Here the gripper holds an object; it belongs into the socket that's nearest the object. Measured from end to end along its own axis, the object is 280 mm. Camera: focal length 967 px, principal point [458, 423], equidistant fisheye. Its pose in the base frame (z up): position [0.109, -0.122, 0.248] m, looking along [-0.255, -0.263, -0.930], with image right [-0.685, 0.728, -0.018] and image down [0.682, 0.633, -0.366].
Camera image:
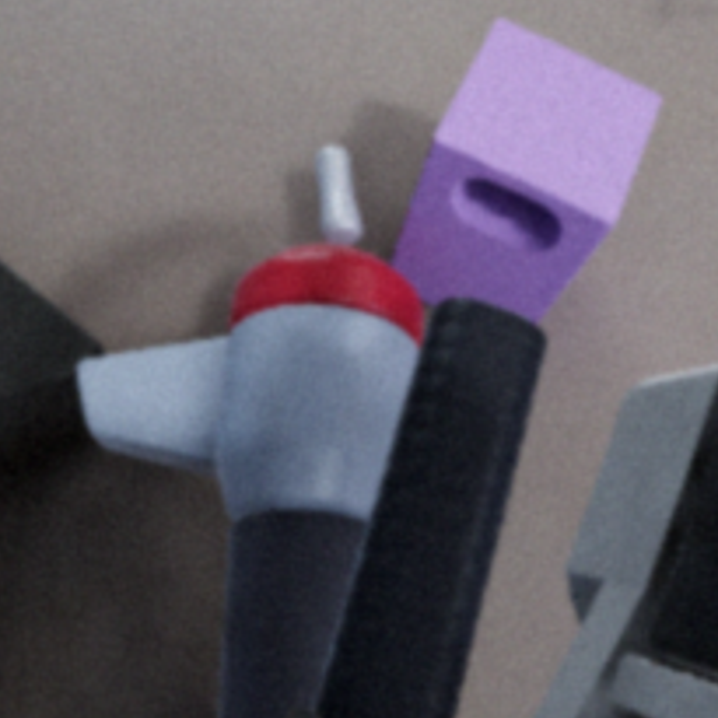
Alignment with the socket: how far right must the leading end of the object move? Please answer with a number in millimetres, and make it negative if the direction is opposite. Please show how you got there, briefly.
Leading end at [488, 327], socket at [505, 215]
Gap along the axis ≈ 36.8 mm
Pushed straight in, it lands at [538, 210]
Its miss has a component of 28.1 px right
Scale that way ≈ 3.8 px/mm
Offset = 28.1 / 3.8 = 7.4 mm
Answer: -7.4

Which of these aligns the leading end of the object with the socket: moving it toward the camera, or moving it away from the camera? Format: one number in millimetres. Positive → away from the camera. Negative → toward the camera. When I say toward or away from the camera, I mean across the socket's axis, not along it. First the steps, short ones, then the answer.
Leading end at [488, 327], socket at [505, 215]
Gap along the axis ≈ 36.8 mm
Pushed straight in, it lands at [538, 210]
Its miss has a component of 17.9 px toward the camera
Scale that way ≈ 2.02 px/mm
Offset = 17.9 / 2.02 = 8.9 mm
Answer: 8.9

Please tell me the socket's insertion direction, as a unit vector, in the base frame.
[-0.93, -0.37, 0.00]

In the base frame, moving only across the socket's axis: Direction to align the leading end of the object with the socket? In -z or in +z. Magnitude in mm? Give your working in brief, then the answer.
Move right ≈ -7.4 mm, along [-0.36, 0.91, -0.19]
Move away from the camera ≈ 8.9 mm, along [0.07, -0.18, -0.98]
z: -7.4 × -0.19 + 8.9 × -0.98 = -7.3 mm
Answer: 7.3 mm -z

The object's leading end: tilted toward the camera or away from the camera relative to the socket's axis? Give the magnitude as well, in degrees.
11 deg away

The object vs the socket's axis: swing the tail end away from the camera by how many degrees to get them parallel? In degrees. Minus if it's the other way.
11

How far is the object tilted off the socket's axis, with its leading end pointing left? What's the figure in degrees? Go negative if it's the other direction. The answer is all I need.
6

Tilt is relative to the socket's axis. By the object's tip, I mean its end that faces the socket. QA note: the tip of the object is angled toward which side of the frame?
Left

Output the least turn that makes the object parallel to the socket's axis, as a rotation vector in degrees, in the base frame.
[-3, 8, -8]

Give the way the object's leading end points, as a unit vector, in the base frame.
[-0.85, -0.50, -0.16]

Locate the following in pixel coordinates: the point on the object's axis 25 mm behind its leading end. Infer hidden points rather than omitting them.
[465, 413]

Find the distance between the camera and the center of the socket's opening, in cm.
26.0 cm

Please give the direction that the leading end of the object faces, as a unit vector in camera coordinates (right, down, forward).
[0.23, -0.84, 0.49]

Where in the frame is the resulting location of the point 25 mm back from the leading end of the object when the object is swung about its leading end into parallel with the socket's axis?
[450, 416]

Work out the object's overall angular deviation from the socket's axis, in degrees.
12
